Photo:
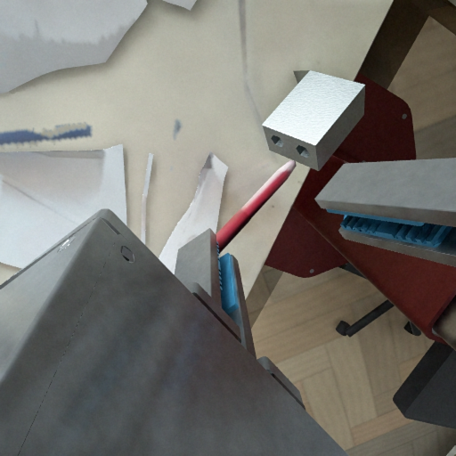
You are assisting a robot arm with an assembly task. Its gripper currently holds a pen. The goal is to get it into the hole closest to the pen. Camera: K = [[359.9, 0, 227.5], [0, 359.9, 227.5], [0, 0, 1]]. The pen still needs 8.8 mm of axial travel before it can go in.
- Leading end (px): [295, 161]
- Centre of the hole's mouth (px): [302, 151]
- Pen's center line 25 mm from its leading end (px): [271, 186]
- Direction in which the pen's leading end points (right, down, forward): [0.65, -0.69, 0.31]
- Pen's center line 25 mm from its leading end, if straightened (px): [272, 189]
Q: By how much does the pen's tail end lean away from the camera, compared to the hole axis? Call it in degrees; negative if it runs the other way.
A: -5
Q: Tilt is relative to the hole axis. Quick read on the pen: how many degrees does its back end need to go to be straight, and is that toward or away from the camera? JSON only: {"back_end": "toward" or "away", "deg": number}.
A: {"back_end": "away", "deg": 5}
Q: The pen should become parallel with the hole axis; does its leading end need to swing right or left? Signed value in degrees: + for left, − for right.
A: 3
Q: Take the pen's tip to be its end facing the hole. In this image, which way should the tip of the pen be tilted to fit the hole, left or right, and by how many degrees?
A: Left, 3 degrees
